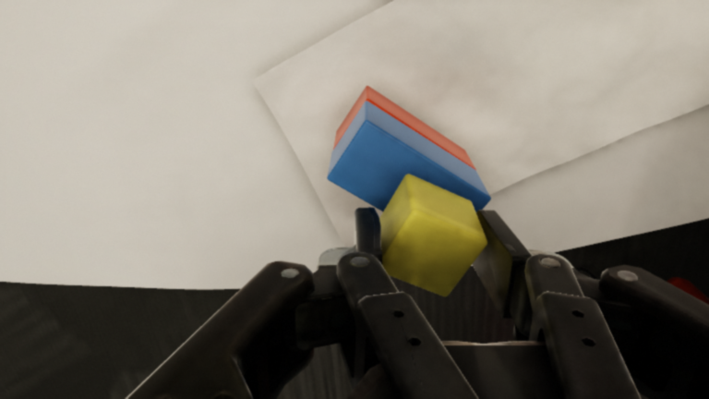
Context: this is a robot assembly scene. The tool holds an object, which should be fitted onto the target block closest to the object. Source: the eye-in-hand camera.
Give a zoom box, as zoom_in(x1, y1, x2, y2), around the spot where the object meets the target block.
zoom_in(250, 79, 570, 399)
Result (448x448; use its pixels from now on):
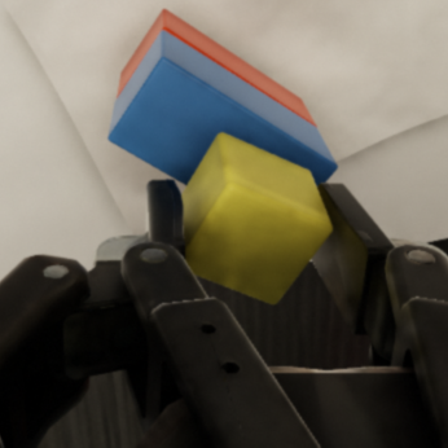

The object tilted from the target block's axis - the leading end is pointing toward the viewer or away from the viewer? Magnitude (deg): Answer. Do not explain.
toward, 4°

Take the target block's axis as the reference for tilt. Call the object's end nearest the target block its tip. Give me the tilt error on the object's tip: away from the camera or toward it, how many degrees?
Toward the camera, 4°

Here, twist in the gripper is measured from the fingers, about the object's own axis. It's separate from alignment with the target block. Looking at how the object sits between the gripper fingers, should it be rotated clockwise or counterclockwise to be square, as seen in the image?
Counterclockwise

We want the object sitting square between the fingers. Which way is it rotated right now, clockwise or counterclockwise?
Right now it's rotated clockwise, by 24°.

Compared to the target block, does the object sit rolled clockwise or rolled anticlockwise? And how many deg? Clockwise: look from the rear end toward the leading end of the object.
anticlockwise, 7°

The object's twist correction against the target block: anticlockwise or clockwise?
The twist correction is clockwise.

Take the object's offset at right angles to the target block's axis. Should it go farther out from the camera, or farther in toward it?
Farther in toward the camera, 10.3 mm.

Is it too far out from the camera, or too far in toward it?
Too far out from the camera, 10.3 mm.

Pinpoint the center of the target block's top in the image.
[223, 154]

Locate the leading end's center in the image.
[241, 188]

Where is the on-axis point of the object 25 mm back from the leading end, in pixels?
[252, 242]

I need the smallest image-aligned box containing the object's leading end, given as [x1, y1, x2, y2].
[172, 128, 312, 242]

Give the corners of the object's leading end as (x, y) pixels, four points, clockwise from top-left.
[219, 128], [312, 169], [260, 242], [172, 206]

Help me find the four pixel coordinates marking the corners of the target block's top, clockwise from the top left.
[162, 55], [340, 167], [277, 240], [105, 140]

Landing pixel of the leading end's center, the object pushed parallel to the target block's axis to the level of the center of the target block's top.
[240, 184]
